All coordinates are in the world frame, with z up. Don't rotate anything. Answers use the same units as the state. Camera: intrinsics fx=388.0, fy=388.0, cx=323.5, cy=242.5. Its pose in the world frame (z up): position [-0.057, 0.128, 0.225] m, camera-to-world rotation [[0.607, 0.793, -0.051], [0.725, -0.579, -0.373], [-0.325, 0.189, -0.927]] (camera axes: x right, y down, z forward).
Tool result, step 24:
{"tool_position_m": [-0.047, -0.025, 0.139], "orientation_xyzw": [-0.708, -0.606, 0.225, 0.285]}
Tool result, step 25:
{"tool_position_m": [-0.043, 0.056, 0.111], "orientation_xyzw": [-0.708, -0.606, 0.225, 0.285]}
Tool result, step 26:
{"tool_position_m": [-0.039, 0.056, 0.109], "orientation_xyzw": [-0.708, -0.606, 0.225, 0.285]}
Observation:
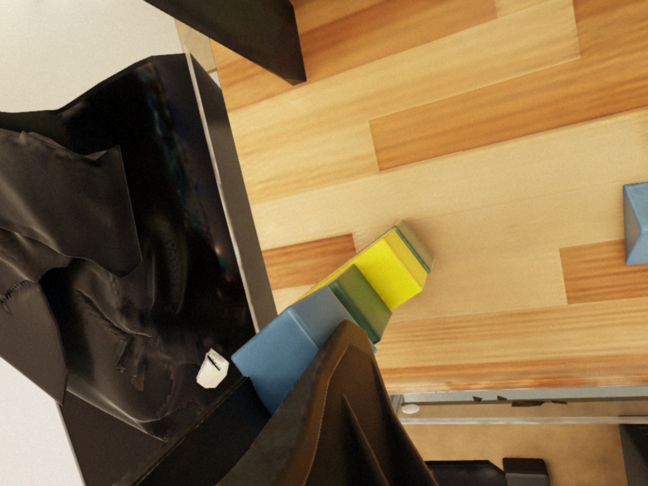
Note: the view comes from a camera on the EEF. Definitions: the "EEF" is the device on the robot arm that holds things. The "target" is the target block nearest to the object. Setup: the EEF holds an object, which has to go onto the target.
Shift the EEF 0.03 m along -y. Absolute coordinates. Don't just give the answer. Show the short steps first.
Now at [-0.039, 0.056, 0.109]
Move by [0.000, -0.030, 0.000]
x: -0.039 + 0.000 = -0.039
y: 0.056 - 0.030 = 0.026
z: 0.109 + 0.000 = 0.109
Final answer: [-0.039, 0.026, 0.109]

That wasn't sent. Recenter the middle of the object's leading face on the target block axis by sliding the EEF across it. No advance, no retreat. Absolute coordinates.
[-0.039, 0.054, 0.109]
